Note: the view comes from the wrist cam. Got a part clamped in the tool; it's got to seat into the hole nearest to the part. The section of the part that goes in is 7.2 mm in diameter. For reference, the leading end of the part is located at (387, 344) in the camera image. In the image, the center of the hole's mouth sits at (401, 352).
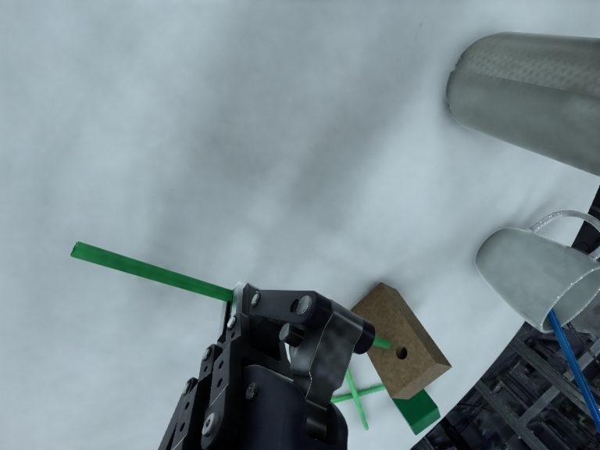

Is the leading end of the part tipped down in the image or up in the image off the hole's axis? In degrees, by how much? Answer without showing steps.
Down, 1 deg

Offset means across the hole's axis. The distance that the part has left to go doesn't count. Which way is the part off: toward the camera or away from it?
Away from the camera, 9.1 mm.

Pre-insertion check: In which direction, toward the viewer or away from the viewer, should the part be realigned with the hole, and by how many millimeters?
Toward the viewer, 9.1 mm

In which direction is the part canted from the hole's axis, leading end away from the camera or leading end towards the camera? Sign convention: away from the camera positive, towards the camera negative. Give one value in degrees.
-1

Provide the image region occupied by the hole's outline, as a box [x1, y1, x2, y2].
[395, 346, 407, 359]

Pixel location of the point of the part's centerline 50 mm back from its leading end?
(353, 334)

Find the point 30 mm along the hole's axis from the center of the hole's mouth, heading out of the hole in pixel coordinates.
(383, 348)

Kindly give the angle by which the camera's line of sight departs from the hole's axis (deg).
29 deg

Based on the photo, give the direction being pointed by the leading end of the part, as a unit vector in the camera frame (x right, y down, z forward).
[0.70, 0.38, 0.60]

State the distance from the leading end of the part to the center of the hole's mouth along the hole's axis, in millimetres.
9.9 mm

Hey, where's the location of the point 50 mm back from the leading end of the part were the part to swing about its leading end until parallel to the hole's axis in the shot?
(354, 335)
